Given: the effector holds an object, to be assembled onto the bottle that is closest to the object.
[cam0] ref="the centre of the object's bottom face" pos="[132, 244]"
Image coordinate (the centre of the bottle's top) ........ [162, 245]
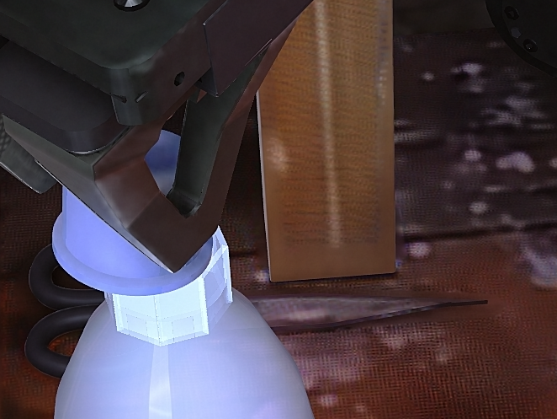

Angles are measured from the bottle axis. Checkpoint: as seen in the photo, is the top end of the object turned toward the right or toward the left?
right
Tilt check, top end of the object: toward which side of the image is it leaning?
Right
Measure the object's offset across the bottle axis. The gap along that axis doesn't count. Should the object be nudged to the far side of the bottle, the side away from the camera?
Yes
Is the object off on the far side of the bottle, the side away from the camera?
No
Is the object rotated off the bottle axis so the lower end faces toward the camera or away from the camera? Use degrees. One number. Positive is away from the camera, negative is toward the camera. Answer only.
-4
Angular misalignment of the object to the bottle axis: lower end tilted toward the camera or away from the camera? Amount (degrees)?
toward, 4°
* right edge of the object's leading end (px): [211, 244]
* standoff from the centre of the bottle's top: 0.0071 m
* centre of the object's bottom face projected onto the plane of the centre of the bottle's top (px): [135, 269]
